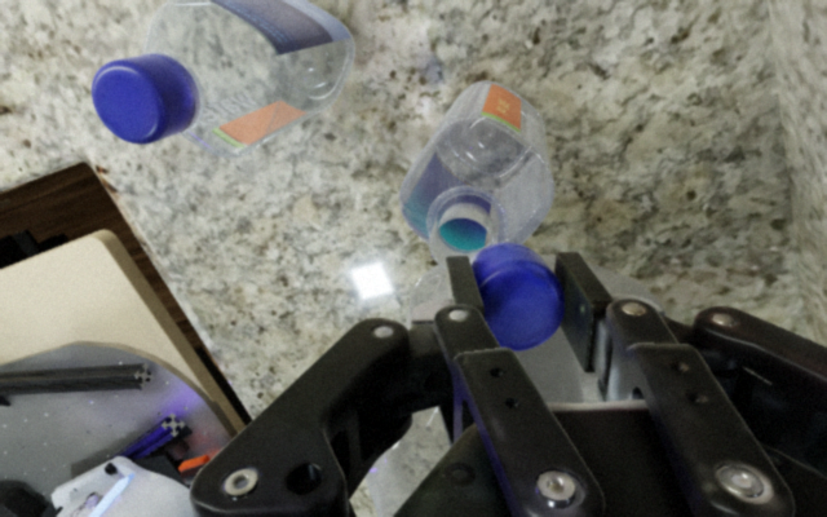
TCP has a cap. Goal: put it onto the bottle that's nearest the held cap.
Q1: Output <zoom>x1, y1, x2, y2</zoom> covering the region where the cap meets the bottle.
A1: <zoom>370, 120, 660, 410</zoom>
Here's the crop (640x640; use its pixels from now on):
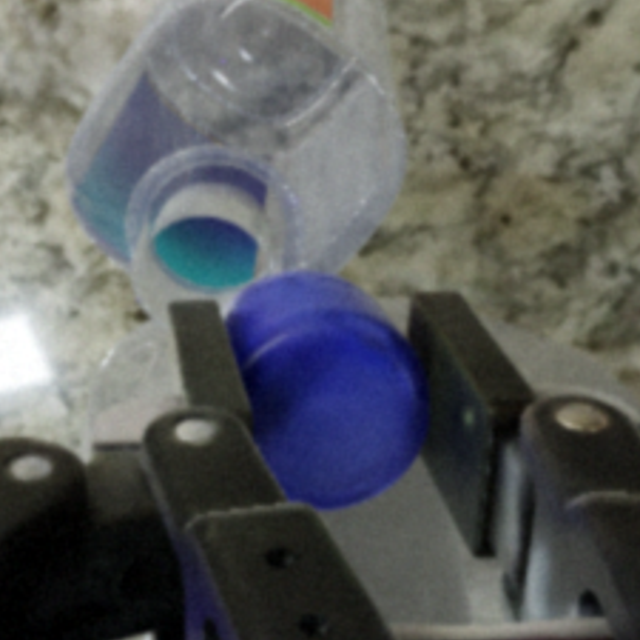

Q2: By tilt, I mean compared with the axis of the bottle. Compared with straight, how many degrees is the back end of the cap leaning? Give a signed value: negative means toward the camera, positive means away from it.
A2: -12°

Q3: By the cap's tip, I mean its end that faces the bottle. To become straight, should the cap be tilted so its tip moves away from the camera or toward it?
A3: It should be tilted so its tip moves toward the camera.

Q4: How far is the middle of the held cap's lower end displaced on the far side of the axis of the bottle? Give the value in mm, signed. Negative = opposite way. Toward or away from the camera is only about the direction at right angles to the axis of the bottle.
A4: +5.8

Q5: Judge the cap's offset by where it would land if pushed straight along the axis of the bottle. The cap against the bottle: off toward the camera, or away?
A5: away

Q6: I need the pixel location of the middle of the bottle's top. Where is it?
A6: (204, 276)

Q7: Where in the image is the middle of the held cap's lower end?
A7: (298, 364)

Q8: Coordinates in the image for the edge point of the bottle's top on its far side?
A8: (195, 342)

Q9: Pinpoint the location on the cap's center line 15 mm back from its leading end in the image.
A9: (316, 398)

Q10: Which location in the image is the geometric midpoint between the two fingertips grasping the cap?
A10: (307, 357)

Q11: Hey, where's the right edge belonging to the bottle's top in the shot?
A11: (280, 287)

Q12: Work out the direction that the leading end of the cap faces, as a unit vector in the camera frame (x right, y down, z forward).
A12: [-0.01, -0.27, 0.96]

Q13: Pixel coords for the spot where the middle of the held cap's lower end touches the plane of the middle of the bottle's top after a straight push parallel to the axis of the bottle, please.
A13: (301, 321)

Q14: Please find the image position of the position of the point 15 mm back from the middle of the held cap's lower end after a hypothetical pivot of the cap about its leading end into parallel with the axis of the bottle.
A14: (294, 415)
